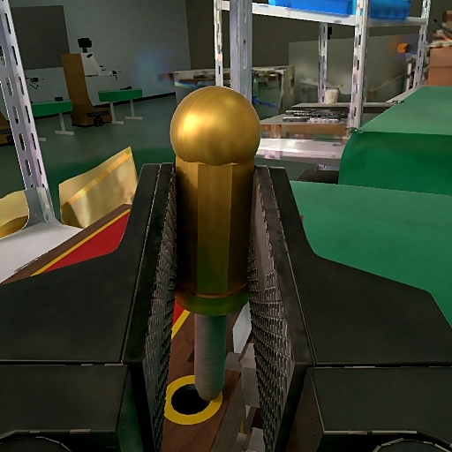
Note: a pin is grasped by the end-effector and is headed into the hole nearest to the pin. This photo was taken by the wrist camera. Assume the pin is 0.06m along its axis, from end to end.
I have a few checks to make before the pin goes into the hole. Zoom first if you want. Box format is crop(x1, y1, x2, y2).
crop(130, 262, 320, 452)
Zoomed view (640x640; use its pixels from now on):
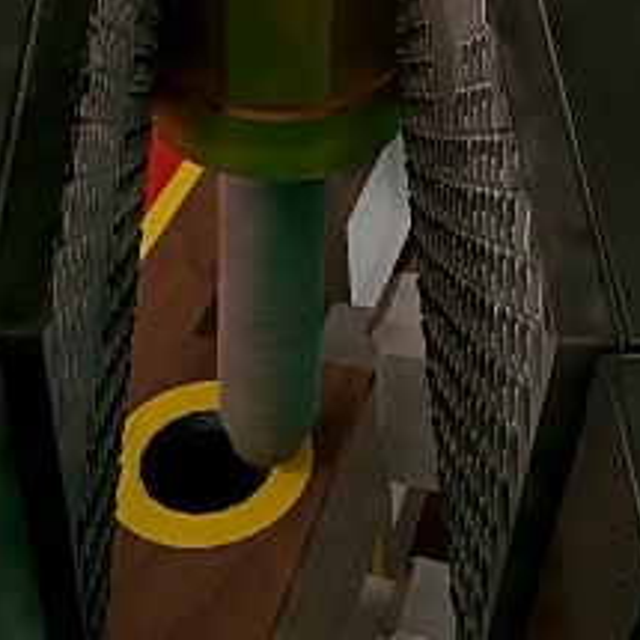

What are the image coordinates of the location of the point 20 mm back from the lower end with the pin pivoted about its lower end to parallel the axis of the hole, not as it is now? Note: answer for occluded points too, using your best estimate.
[240, 169]

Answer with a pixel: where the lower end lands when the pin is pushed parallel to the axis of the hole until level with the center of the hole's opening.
[268, 455]

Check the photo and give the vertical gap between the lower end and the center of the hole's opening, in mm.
1

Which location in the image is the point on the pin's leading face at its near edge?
[271, 476]

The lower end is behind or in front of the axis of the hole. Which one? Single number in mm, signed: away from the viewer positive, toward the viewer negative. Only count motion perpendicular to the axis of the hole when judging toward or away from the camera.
-1

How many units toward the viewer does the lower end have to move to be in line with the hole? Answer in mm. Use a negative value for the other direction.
-1

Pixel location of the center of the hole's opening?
[207, 458]

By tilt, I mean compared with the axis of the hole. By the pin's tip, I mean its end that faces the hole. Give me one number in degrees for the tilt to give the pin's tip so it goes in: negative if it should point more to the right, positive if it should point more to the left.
-5°

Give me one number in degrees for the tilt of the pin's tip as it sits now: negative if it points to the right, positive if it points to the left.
+5°

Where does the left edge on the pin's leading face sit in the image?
[226, 447]

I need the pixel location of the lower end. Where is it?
[267, 443]

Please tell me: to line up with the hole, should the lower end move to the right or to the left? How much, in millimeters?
4 mm left

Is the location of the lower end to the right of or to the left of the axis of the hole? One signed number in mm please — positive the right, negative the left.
4

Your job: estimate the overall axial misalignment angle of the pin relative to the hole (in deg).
5
